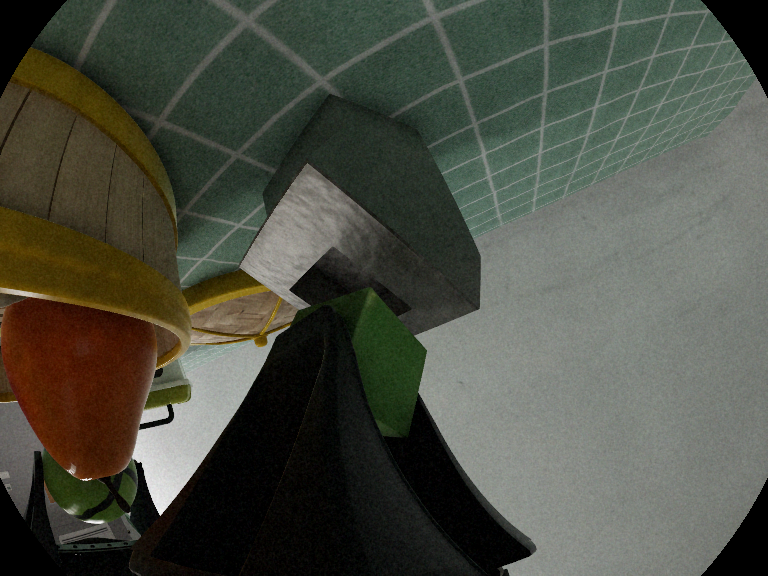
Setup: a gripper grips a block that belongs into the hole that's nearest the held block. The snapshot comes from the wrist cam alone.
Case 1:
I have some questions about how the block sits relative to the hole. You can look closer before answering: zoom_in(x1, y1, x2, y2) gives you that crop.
zoom_in(230, 130, 560, 460)
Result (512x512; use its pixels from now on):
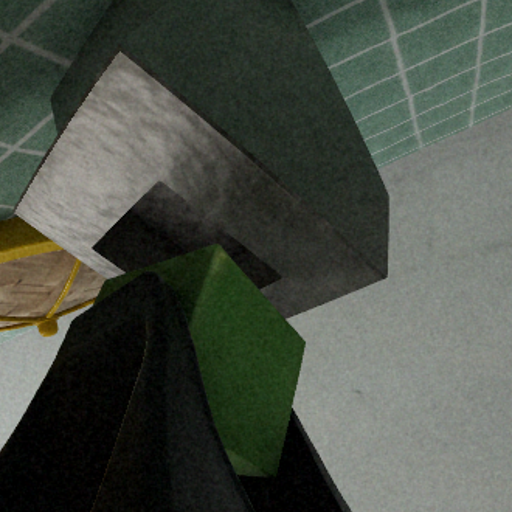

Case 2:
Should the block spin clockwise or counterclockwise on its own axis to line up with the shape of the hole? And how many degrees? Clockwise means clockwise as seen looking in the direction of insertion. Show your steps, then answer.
Across its leading end, its midline runs from (154, 259) to (246, 350)
Matched to the hole, that would run from (142, 265) to (258, 347)
So it's rolled about 14° clockwise
=> 14° counterclockwise

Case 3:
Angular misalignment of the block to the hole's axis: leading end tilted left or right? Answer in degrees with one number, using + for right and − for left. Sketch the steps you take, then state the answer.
Leading end at (204, 309)
10 mm back along its center line: (190, 347)
If it were straight, that would be at (190, 347)
The difference has a component of 0.7 px left
At about 4.75 px/mm, that's 0.7 / 4.75 = 0.1 mm
Its rear end leans asin(0.1 / 10) = 1° that way, so its leading end points right
=> 1

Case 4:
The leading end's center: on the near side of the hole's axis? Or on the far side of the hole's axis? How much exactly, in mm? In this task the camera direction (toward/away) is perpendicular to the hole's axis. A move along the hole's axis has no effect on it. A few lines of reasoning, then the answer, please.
Leading end at (204, 309), hole at (179, 261)
Gap along the axis ≈ 14.5 mm
Pushed straight in, it lands at (220, 260)
Its miss has a component of 15.6 px to the near side
Scale that way ≈ 2.41 px/mm
Offset = 15.6 / 2.41 = 6.5 mm
=> 6.5 mm to the near side

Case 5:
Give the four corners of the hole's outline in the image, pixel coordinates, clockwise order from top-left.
(89, 247), (159, 180), (284, 277), (195, 319)

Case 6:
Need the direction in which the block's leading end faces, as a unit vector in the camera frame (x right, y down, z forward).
[0.25, -0.71, 0.65]

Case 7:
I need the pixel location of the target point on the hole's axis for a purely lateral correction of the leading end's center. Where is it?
(160, 308)
